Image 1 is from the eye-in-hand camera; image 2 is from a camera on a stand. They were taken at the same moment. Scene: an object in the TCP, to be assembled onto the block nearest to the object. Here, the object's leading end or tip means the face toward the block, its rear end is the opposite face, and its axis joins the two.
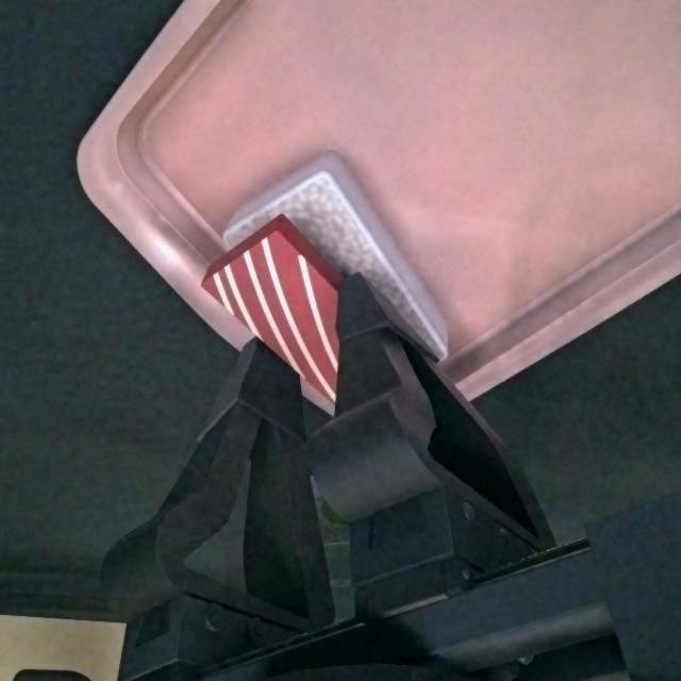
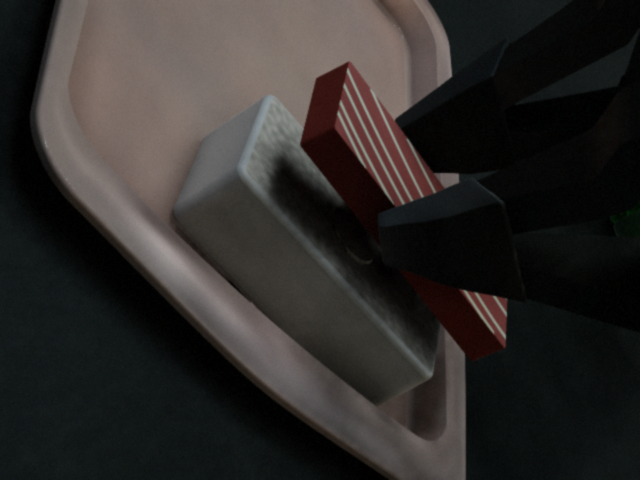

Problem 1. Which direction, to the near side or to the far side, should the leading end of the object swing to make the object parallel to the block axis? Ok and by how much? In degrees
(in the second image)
far side, 1°
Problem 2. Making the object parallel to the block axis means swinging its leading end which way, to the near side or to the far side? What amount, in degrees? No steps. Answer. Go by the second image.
far side, 1°
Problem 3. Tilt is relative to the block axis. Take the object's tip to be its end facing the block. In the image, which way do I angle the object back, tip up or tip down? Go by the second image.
Tip down
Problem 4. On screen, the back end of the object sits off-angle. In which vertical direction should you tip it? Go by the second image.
Up
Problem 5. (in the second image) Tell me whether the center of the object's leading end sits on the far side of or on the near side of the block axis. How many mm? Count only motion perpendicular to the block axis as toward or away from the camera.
near side, 1.2 mm
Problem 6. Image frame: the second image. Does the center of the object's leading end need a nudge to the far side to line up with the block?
yes
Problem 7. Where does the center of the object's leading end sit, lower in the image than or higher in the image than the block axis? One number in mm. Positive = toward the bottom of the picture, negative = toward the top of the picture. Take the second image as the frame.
+2.4
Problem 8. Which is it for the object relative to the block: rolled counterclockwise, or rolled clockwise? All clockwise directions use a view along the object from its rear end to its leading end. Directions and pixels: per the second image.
counterclockwise
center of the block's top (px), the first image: (339, 300)
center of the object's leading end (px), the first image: (332, 326)
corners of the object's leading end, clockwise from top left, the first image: (207, 266), (280, 210), (444, 381), (373, 418)
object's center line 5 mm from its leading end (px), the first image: (331, 337)
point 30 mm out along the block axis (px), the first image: (327, 356)
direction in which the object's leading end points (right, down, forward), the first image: [0.07, -0.62, 0.78]
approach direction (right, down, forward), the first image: [0.10, -0.54, 0.84]
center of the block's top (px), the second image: (354, 233)
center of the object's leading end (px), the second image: (394, 221)
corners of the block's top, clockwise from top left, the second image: (273, 88), (448, 289), (435, 380), (244, 168)
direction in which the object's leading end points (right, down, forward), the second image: [-0.82, 0.37, 0.43]
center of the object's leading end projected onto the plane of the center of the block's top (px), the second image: (357, 243)
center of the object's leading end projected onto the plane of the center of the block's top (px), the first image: (336, 307)
